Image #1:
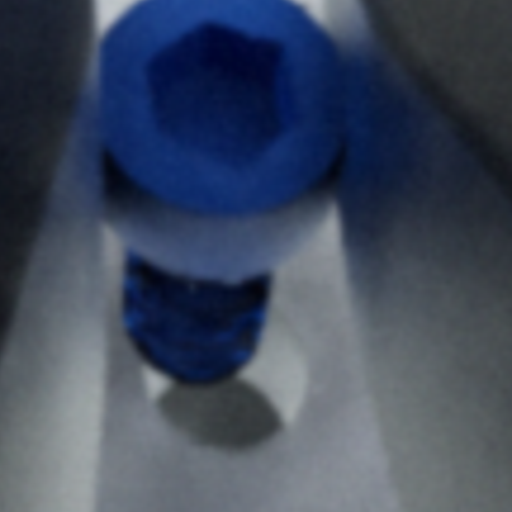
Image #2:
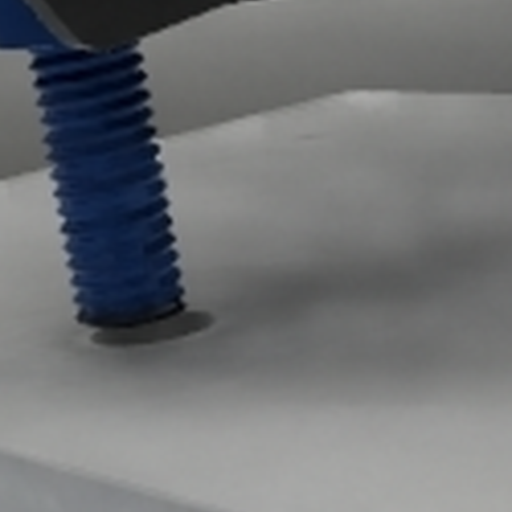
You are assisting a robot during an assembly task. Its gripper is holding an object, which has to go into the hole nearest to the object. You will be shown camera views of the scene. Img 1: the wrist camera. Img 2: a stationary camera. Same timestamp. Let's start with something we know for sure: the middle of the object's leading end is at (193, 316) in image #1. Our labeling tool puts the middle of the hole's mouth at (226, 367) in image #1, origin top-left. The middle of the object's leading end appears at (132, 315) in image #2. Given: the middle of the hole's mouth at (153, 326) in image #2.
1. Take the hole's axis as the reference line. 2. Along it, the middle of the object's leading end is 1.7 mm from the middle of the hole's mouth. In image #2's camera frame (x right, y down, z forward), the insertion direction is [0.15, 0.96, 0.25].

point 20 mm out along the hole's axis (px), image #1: (247, 225)
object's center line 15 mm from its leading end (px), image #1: (206, 205)
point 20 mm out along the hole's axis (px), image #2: (107, 50)
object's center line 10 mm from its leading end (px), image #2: (107, 176)
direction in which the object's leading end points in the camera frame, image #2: [0.16, 0.96, 0.25]
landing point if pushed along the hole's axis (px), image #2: (136, 338)
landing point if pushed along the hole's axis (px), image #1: (192, 327)

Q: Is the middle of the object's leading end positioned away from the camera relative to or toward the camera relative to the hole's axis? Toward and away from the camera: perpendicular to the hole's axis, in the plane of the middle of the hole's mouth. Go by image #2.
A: toward

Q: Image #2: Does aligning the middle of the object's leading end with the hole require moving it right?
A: yes

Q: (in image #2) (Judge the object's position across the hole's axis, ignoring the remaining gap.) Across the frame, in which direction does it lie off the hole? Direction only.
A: left
